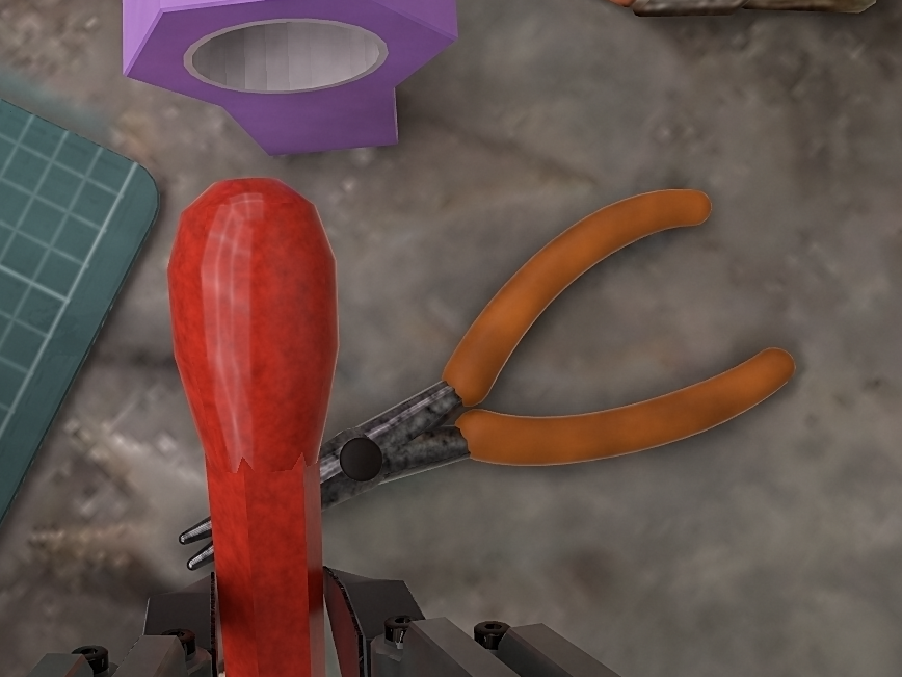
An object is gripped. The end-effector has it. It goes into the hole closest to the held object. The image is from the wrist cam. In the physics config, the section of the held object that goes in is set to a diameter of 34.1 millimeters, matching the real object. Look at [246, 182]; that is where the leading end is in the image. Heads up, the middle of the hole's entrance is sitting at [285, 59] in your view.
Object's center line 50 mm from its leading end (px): [261, 424]
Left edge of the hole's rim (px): [191, 63]
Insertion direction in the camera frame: [-0.03, -0.98, 0.19]
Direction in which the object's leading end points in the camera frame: [-0.06, -1.00, 0.05]
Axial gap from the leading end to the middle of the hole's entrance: 25.7 mm
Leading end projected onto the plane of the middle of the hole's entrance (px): [242, 64]

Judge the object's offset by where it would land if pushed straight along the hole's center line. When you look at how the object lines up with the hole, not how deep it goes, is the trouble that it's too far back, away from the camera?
Yes

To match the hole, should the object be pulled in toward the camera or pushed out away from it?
Pulled in

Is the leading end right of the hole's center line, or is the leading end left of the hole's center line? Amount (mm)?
Left, 9.0 mm

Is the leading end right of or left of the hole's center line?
Left

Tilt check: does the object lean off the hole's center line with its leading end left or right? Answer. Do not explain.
Left

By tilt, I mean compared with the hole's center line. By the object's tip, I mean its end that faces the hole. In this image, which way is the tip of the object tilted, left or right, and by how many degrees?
Left, 2 degrees

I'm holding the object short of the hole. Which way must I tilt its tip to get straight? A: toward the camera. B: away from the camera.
B
